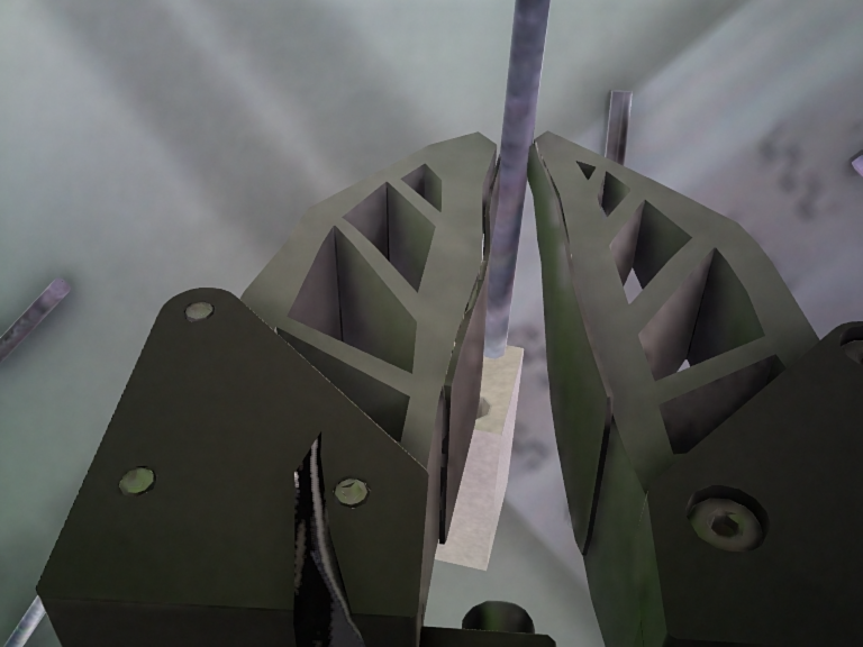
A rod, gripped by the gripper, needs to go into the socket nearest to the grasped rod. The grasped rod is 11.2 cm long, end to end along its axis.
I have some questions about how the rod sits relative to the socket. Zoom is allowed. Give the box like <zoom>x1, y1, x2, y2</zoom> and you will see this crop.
<zoom>340, 230, 610, 500</zoom>
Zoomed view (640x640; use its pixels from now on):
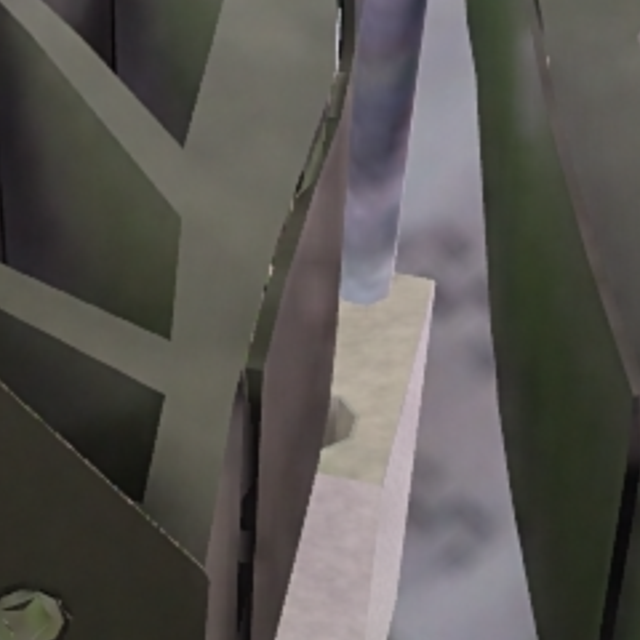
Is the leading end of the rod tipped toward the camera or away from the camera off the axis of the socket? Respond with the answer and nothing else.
away
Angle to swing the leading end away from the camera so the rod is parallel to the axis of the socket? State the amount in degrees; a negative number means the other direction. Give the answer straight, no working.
-4
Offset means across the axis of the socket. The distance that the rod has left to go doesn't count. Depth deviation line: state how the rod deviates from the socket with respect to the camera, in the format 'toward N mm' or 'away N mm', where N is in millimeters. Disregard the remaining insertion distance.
toward 3 mm
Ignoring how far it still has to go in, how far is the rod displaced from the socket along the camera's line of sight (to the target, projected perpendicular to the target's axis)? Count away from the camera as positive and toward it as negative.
-3 mm
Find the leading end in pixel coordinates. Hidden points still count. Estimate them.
(361, 282)
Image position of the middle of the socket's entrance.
(317, 419)
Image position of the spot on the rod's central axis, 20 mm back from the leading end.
(384, 84)
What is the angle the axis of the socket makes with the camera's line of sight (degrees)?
44°
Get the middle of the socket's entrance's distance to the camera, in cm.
18.2 cm
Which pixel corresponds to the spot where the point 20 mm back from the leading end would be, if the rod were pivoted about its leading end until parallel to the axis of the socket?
(381, 71)
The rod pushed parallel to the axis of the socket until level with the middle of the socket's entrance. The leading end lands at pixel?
(346, 446)
